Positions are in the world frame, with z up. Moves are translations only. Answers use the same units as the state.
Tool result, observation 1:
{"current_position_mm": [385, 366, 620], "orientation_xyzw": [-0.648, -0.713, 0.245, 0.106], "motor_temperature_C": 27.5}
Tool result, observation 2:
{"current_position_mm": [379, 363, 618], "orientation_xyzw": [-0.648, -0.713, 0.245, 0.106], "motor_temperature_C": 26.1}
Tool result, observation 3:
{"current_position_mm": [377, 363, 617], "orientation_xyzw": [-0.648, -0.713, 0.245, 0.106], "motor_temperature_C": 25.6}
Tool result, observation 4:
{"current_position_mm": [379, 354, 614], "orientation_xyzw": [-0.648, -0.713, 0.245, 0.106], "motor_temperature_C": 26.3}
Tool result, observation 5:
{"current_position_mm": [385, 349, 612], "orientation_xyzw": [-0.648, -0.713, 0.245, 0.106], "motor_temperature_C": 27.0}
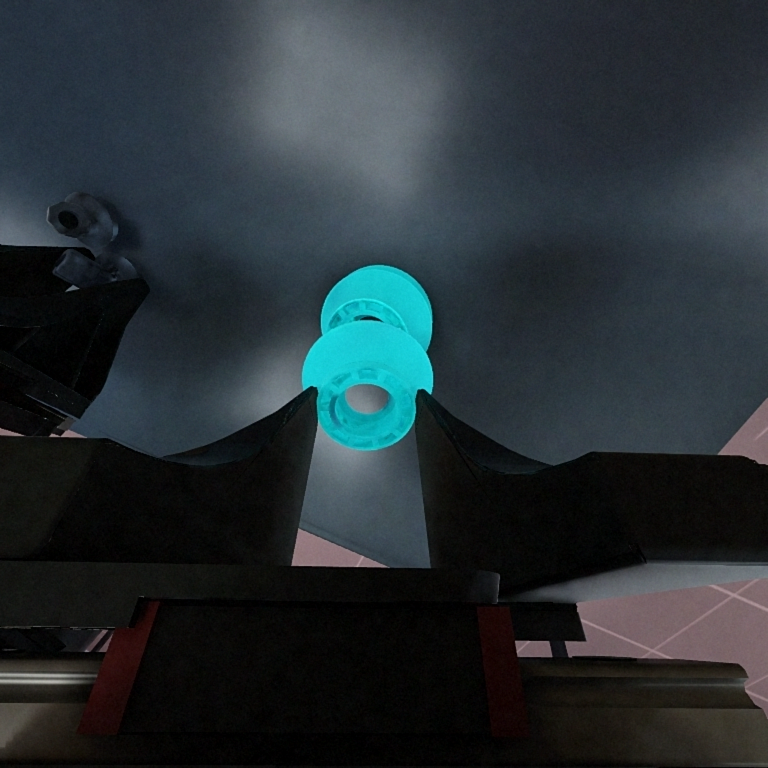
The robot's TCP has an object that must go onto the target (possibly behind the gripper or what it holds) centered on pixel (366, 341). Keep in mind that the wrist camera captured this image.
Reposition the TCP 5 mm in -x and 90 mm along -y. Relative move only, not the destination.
[-5, -90, 0]
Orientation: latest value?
[-0.648, -0.713, 0.245, 0.106]
